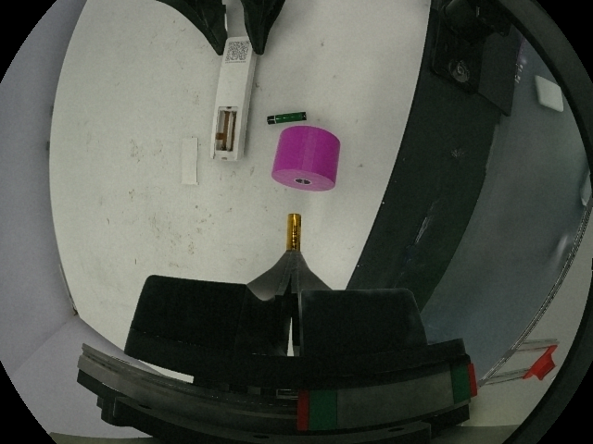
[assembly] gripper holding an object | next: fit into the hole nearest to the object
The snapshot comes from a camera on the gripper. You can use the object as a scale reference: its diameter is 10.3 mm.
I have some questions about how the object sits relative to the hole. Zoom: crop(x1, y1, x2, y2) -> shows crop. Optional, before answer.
crop(250, 160, 370, 280)
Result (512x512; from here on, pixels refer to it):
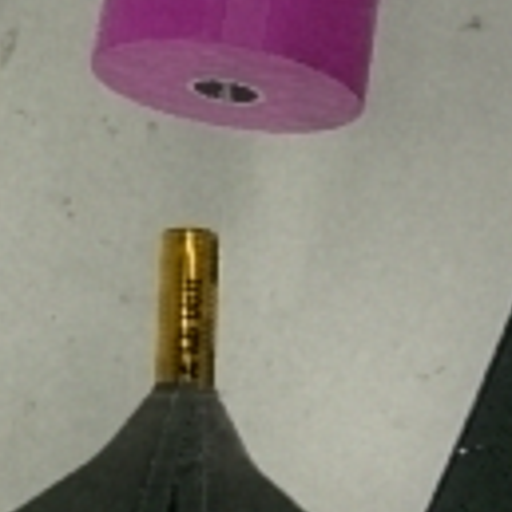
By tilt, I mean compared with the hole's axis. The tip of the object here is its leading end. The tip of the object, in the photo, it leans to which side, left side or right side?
left
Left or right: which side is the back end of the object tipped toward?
Right
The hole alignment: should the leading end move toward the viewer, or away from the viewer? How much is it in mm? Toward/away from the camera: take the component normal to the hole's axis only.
Unclear from this view: probably between 2.0 mm away and 13.0 mm away. I'd look again from closer, or from another side.
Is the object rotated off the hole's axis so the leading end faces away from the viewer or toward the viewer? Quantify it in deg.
3.0 degrees away
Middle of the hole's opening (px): (225, 91)
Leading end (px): (189, 232)
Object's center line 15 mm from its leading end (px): (186, 319)
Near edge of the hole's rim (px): (227, 81)
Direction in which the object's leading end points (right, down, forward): [0.03, -0.99, 0.17]
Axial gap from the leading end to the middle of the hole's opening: 28.9 mm
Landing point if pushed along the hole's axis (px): (218, 74)
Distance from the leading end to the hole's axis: 9.4 mm
